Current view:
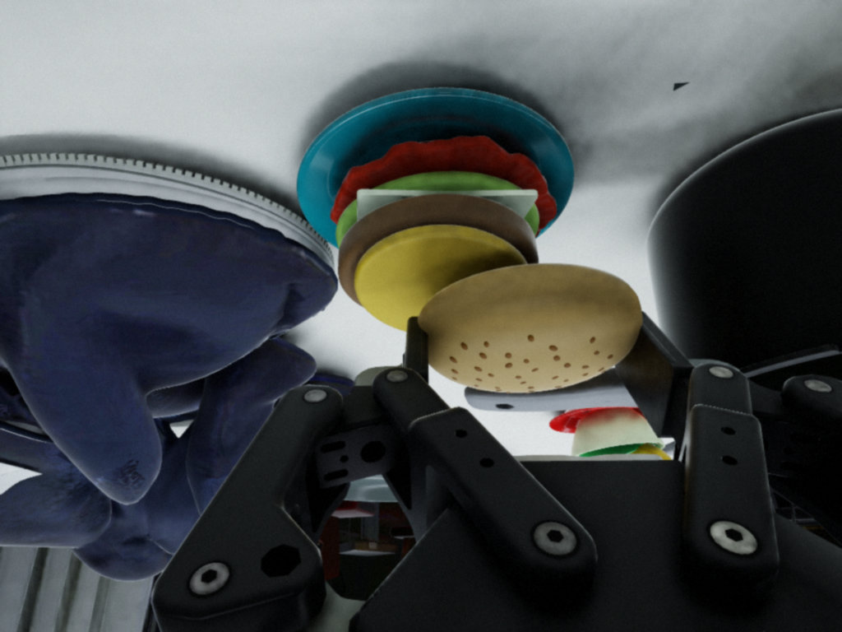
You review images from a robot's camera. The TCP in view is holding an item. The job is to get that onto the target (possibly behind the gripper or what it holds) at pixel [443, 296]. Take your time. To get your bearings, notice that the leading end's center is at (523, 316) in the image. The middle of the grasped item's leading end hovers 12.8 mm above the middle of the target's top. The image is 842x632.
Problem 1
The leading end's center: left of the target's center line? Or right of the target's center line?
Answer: Right

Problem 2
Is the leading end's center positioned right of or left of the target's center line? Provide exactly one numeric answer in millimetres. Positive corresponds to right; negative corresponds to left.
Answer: 25.4

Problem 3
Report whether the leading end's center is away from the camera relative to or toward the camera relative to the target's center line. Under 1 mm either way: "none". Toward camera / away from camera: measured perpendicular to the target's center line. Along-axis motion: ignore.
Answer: Toward

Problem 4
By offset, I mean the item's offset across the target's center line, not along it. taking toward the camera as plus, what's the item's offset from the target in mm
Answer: +5.4 mm

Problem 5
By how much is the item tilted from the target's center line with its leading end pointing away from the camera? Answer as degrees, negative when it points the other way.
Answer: 0

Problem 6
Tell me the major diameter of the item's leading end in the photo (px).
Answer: 220 px

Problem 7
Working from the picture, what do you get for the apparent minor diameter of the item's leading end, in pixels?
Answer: 93 px

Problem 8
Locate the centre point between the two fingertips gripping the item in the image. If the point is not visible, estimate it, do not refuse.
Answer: (520, 332)

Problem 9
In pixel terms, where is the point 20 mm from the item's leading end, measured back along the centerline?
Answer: (530, 377)

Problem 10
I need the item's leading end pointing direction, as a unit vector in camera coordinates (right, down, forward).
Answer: [-0.02, -0.90, 0.44]

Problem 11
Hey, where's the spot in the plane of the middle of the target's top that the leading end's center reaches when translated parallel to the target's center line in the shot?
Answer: (519, 281)

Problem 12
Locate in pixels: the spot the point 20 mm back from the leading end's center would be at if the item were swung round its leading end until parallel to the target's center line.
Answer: (531, 377)
